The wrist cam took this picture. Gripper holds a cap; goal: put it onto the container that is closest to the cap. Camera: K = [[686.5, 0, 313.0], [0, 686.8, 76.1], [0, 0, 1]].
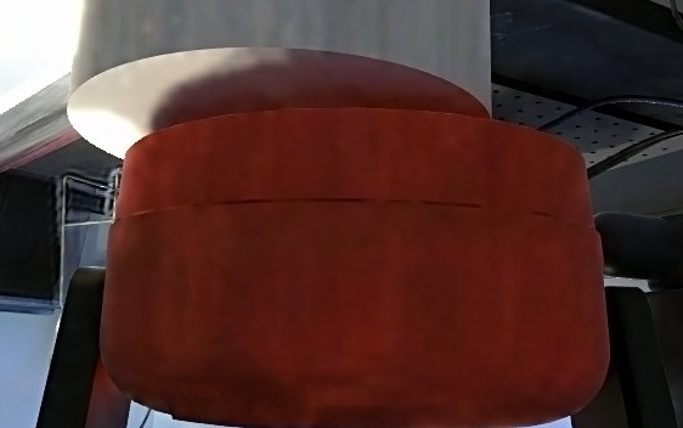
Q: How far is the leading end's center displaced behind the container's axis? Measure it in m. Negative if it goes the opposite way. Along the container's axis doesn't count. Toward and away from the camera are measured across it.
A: +0.005
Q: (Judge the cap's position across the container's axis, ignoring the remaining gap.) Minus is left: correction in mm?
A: -11 mm
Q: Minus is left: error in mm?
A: 11 mm
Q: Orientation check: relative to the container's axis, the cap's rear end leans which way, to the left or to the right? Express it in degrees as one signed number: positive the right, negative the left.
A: +1
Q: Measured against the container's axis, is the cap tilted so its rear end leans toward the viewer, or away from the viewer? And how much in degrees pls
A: Away, 4 degrees
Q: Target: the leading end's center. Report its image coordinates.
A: (350, 172)
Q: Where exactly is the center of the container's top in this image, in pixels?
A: (281, 138)
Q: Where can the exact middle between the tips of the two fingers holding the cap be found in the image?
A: (352, 243)
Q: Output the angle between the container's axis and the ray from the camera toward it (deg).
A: 72 degrees
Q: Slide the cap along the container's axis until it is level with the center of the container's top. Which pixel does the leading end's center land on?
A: (350, 150)
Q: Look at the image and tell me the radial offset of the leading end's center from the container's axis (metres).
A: 0.012 m
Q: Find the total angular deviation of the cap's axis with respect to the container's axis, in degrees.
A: 4 degrees
